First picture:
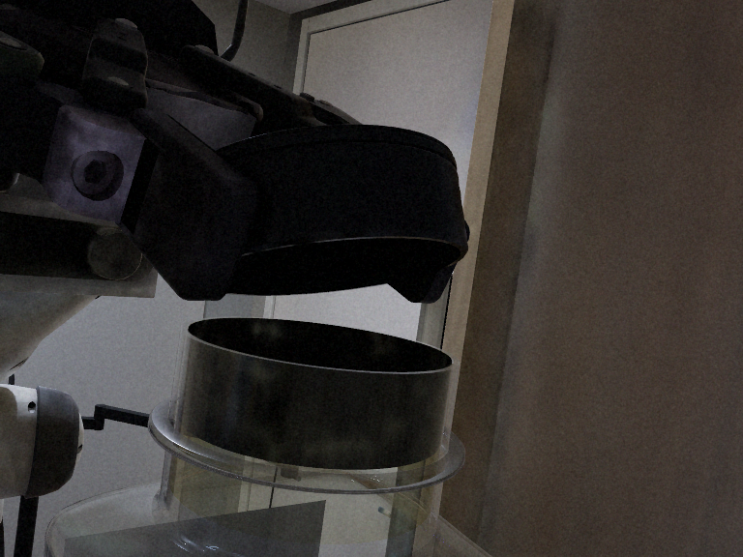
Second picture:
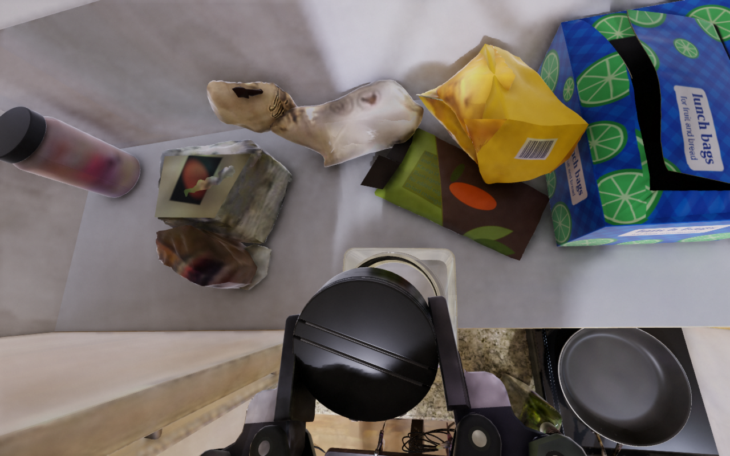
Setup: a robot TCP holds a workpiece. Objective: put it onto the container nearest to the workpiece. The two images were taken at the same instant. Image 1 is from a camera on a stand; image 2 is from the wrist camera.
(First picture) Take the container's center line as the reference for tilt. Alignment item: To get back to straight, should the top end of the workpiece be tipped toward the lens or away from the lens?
The top end should be tipped 14° toward the lens.
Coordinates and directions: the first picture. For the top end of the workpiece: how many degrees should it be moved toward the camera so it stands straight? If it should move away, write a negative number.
+14°
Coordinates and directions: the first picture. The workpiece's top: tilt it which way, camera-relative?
Toward the camera.
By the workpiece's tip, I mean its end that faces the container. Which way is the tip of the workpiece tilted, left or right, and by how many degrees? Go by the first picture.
Right, 14 degrees
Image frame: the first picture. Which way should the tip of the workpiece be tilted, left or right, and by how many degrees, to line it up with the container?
Left, 14 degrees
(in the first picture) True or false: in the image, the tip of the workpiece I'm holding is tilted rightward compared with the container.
True
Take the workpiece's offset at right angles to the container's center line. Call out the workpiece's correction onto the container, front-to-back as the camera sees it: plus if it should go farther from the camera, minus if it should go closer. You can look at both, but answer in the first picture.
-12.2 mm
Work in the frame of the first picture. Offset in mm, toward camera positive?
-12.2 mm
